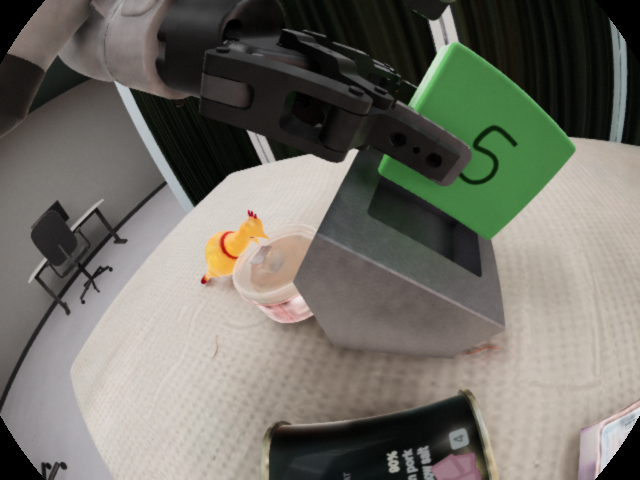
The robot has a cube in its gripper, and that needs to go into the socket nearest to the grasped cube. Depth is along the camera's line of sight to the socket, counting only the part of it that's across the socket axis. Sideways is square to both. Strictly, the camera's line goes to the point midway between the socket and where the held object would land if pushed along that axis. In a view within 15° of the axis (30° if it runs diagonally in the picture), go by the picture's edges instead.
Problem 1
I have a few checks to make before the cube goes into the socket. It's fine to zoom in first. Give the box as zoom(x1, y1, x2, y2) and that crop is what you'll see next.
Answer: zoom(300, 90, 580, 370)
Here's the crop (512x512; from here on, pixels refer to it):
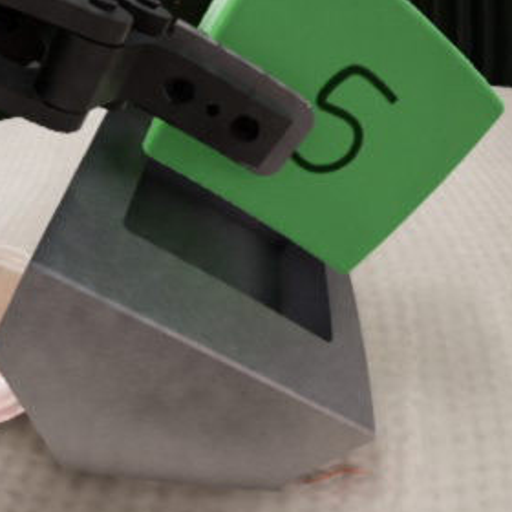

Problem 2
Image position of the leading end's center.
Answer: (253, 160)

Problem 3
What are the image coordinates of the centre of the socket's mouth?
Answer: (244, 216)

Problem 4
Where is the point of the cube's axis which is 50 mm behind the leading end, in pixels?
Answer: (342, 38)

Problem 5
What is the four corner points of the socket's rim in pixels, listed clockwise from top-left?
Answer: (156, 114), (314, 210), (340, 350), (122, 228)

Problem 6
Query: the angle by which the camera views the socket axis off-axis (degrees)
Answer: 62.9 degrees

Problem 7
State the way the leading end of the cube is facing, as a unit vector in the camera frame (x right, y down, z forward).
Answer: [-0.32, 0.59, 0.74]

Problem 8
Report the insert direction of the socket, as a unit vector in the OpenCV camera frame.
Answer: [-0.31, 0.60, 0.74]

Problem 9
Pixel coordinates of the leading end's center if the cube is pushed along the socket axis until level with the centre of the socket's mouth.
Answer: (228, 193)

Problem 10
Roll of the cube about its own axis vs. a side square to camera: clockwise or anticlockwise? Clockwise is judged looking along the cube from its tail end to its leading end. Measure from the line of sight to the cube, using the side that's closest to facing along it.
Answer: anticlockwise

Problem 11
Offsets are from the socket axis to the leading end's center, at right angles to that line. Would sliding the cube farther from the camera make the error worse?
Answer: Yes

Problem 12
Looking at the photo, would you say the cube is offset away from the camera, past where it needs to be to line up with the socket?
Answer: Yes

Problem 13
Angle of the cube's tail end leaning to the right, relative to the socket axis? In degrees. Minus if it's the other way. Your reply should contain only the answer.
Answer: 0.8

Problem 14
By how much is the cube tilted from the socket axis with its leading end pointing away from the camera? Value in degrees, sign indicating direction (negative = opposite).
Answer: 0.0
